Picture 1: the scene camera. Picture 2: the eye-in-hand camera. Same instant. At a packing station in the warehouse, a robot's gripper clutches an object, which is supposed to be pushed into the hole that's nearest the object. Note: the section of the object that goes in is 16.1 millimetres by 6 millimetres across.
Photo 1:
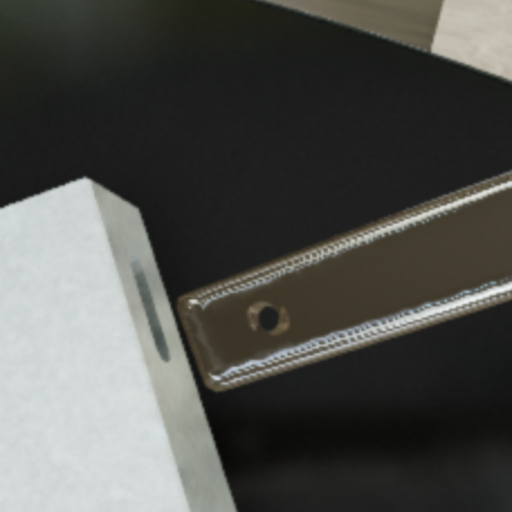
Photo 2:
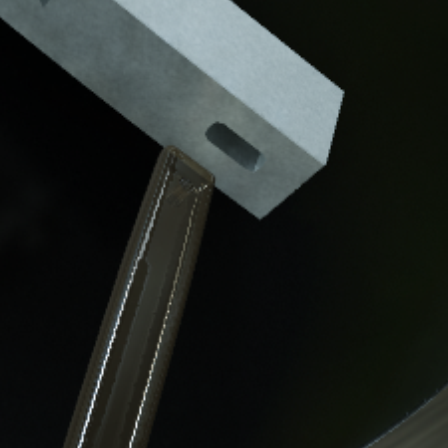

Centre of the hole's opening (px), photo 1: (149, 307)
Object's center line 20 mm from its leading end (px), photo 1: (307, 304)
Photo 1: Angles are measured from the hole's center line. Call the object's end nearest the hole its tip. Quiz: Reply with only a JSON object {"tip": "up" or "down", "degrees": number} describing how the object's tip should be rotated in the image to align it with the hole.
{"tip": "up", "degrees": 4}
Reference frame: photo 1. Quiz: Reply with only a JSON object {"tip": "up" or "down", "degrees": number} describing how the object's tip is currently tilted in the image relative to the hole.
{"tip": "down", "degrees": 4}
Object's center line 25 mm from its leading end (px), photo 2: (172, 220)
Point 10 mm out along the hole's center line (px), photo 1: (210, 288)
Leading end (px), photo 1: (191, 345)
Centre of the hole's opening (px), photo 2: (235, 147)
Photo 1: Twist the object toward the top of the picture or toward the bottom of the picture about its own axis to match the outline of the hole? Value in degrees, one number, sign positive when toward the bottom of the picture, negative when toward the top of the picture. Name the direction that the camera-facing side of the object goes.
1
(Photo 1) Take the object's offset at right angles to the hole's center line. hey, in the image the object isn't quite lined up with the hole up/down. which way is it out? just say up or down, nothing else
down
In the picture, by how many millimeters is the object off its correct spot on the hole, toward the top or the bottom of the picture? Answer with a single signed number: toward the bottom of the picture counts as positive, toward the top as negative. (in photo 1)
+7.4 mm
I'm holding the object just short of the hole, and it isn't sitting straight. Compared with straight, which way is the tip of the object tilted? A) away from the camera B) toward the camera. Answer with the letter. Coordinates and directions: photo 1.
A
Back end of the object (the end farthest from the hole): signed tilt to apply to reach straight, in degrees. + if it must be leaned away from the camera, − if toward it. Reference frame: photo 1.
7°
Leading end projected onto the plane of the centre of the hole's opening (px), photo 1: (180, 348)
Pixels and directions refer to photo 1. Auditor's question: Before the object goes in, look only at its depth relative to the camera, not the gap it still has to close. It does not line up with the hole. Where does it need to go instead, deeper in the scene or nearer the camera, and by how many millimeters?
Nearer the camera, 11.2 mm
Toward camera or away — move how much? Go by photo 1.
11.2 mm toward the camera.
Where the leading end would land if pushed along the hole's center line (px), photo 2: (190, 159)
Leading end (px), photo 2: (188, 163)
